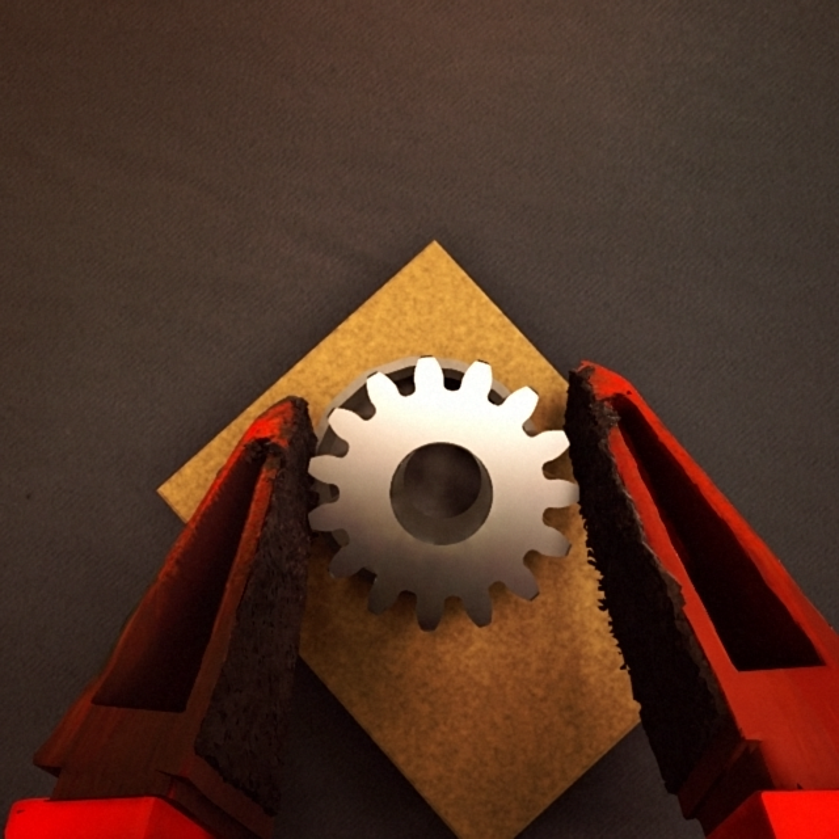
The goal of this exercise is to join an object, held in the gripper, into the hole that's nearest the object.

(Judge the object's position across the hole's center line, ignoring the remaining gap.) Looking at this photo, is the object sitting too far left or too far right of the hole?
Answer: It's sitting too far right.

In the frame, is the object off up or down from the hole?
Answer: down

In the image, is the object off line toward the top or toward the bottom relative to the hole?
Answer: Toward the bottom

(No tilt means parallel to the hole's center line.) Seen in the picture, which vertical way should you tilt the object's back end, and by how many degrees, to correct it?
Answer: Up, 2°

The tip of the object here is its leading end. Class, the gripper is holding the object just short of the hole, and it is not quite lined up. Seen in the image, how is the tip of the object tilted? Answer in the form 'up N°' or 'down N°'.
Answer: up 2°

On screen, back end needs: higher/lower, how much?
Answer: Higher, 2°
